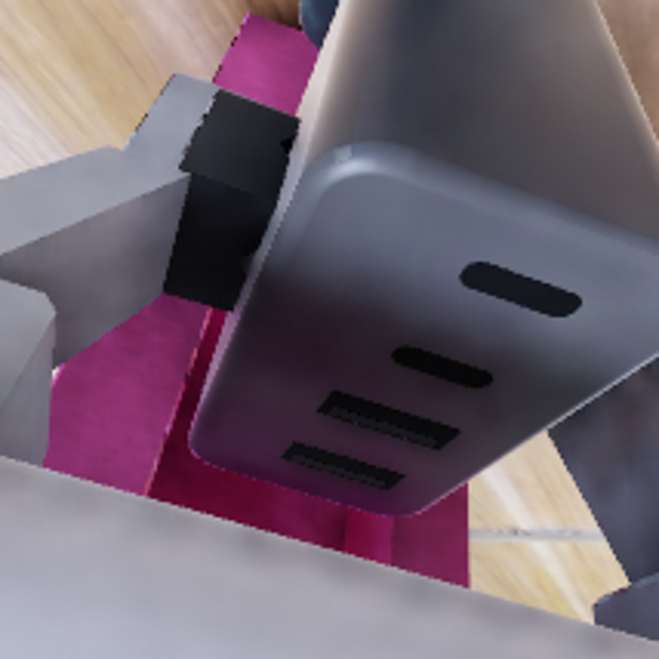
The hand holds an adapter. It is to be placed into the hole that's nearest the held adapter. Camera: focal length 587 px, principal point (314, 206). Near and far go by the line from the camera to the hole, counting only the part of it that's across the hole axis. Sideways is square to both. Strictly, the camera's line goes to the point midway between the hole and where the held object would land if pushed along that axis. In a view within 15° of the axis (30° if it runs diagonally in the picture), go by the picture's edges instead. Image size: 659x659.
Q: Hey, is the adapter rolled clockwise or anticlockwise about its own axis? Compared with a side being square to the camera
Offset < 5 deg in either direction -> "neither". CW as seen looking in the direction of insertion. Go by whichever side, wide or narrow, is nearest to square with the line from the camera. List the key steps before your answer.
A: Across its leading end, its midline runs from (236, 317) to (402, 371)
Square to the camera, that would run from (248, 294) to (395, 397)
So it's rolled about 20° anticlockwise
Final answer: Anticlockwise

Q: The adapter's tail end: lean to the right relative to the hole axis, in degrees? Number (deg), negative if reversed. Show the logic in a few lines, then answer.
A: Leading end at (320, 344)
50 mm back along its center line: (503, 69)
If it were straight, that would be at (487, 67)
The difference has a component of 14.3 px to the right
At about 11.48 px/mm, that's 14.3 / 11.48 = 1.2 mm
Its tail end leans asin(1.2 / 50) = 1° that way, so its leading end points to the left
Final answer: +1

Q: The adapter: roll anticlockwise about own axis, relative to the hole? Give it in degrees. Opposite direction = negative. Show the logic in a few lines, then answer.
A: Across its leading end, its midline runs from (236, 317) to (402, 371)
Matched to the hole, that would run from (236, 316) to (402, 371)
So it's rolled about 0°
Final answer: 0

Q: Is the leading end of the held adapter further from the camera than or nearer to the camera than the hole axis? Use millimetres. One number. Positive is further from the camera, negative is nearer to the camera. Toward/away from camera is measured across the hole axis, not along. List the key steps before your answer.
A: Leading end at (320, 344), hole at (300, 377)
Gap along the axis ≈ 6.9 mm
Pushed straight in, it lands at (307, 366)
Its miss has a component of 13.3 px further from the camera
Scale that way ≈ 5.73 px/mm
Offset = 13.3 / 5.73 = 2.3 mm
Final answer: +2.3

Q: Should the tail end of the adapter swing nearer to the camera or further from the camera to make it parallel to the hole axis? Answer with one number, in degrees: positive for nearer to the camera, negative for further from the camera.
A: +1

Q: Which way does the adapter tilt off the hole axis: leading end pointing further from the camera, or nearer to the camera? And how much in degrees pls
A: 1 deg nearer
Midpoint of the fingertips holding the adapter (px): (395, 193)
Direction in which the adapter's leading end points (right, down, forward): [-0.32, 0.65, 0.69]
